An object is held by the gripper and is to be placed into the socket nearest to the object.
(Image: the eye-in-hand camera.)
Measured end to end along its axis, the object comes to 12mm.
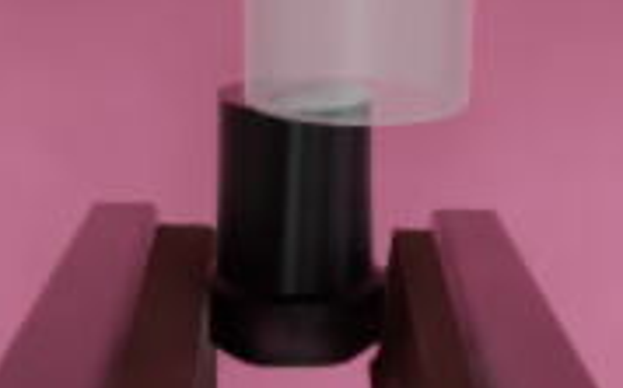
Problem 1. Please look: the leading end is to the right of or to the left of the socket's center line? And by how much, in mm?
Left, 3 mm
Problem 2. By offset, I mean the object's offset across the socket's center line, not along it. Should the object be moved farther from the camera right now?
No
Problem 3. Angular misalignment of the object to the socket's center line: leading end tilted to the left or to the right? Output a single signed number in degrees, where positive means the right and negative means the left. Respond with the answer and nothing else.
0
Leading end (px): (294, 93)
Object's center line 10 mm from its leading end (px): (294, 304)
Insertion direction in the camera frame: [0.01, -0.93, -0.38]
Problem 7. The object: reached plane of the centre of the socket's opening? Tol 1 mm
Yes
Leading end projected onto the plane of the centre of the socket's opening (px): (294, 84)
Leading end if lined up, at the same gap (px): (356, 108)
